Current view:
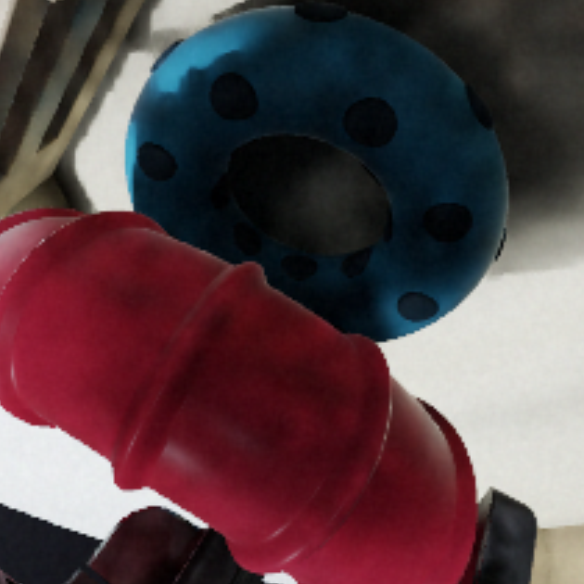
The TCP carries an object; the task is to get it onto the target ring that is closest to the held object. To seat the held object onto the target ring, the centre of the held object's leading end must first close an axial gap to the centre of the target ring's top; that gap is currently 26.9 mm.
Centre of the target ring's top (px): (289, 241)
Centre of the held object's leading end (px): (247, 346)
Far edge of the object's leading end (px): (237, 388)
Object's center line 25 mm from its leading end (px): (171, 473)
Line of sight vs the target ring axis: 44°
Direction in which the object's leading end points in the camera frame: [0.46, -0.71, 0.53]
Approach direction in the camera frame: [0.25, -0.60, 0.76]
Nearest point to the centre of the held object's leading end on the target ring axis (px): (252, 332)
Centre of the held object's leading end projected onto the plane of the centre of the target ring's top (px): (284, 255)
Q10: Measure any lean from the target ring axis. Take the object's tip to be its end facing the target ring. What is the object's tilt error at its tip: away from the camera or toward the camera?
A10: The tip is off by 17° toward the camera.
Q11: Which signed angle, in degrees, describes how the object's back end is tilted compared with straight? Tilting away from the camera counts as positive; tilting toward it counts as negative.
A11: +17°
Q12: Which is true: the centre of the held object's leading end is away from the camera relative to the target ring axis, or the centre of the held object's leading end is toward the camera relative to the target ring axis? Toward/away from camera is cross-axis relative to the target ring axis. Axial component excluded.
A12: Away
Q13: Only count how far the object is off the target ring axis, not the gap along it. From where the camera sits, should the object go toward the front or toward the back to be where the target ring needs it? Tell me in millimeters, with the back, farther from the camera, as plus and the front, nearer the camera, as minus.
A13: -5 mm
